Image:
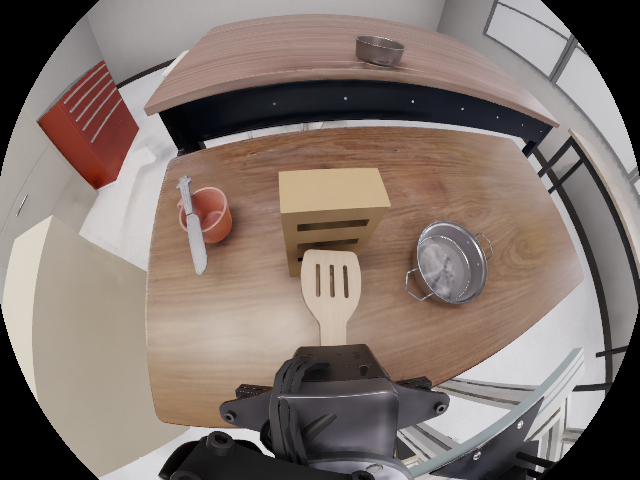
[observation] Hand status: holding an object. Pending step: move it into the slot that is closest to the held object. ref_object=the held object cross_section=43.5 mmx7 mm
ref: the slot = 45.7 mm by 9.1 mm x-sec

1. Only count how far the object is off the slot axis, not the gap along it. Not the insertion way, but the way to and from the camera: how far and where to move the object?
6.9 mm closer to the camera
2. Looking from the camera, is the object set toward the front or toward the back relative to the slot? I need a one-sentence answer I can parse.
It is set toward the back.
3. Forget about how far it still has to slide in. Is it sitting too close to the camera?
No
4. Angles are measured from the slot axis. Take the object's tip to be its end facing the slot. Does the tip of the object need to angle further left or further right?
Further left
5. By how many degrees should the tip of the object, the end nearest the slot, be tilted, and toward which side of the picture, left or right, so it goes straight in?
7° to the left
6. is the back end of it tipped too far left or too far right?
left
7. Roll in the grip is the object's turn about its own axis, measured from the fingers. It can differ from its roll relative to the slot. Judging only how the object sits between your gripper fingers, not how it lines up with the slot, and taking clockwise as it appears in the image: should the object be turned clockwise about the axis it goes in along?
No
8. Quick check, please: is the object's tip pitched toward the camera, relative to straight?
No
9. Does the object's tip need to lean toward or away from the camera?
It needs to lean toward the camera.
